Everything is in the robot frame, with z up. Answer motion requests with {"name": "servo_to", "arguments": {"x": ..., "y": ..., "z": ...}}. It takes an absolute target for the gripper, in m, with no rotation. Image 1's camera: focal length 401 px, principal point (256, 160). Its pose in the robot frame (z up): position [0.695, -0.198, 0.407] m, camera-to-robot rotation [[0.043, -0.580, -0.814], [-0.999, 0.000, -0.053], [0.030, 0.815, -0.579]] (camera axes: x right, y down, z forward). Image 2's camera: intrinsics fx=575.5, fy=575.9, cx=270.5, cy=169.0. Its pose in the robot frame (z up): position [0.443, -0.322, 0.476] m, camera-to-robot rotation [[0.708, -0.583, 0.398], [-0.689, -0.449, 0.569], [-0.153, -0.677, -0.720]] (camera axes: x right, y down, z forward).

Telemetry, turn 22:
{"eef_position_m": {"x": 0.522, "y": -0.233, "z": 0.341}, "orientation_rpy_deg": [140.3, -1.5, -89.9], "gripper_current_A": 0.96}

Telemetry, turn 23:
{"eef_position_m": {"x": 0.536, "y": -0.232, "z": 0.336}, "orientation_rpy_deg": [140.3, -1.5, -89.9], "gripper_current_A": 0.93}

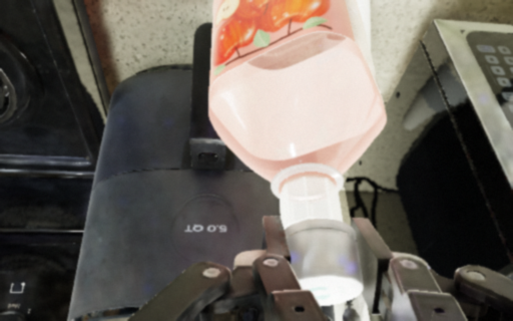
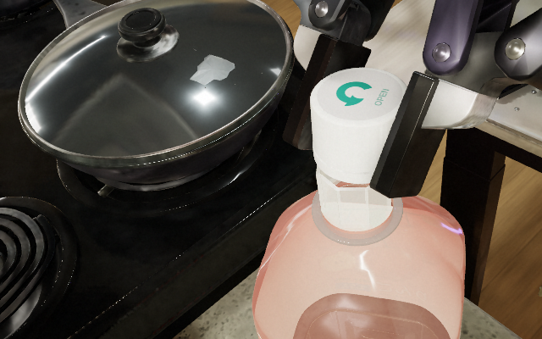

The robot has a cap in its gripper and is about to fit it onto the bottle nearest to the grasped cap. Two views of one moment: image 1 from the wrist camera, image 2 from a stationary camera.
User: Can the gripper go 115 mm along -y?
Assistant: {"name": "servo_to", "arguments": {"x": 0.536, "y": -0.347, "z": 0.336}}
